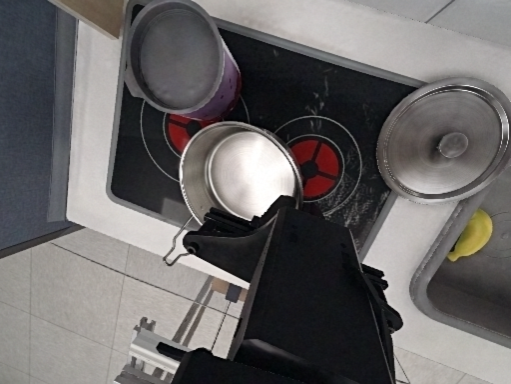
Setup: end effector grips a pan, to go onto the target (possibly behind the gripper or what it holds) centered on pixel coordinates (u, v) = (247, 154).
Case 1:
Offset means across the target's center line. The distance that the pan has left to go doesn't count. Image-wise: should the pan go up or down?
Up

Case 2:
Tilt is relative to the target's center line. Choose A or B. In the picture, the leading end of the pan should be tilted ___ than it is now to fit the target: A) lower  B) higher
A

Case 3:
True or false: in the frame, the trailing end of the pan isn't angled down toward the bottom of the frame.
False

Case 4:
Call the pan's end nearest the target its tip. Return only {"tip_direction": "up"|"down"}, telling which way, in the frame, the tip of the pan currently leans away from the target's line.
{"tip_direction": "up"}

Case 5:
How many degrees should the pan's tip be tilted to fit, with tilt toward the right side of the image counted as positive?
-13°

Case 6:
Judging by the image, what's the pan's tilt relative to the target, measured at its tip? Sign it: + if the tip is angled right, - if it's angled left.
13°

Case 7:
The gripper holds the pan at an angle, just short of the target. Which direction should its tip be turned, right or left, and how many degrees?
Left, 13 degrees

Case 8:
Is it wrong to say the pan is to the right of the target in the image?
No
